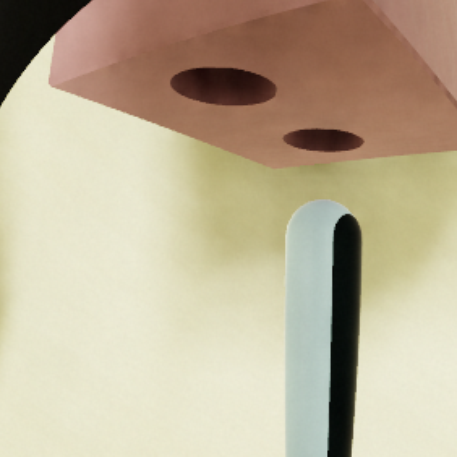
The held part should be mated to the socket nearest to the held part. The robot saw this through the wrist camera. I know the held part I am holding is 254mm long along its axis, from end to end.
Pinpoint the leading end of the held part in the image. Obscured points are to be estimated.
(324, 200)

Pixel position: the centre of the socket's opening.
(323, 141)

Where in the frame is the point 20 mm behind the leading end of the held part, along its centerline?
(320, 309)

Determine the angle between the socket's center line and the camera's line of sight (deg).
74

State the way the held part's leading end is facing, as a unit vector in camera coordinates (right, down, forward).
[0.04, -0.99, 0.15]

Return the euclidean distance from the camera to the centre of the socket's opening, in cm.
12.1 cm

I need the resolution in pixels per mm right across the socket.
4.9

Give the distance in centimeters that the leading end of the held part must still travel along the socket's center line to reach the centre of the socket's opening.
1.45 cm

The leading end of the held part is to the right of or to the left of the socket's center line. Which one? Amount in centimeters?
0.03 cm right

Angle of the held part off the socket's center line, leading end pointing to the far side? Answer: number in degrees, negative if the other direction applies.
5

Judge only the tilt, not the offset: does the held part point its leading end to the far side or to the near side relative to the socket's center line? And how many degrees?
5° to the far side

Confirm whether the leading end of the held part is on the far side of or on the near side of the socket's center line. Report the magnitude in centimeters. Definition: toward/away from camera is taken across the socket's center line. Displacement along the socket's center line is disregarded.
1.05 cm to the near side
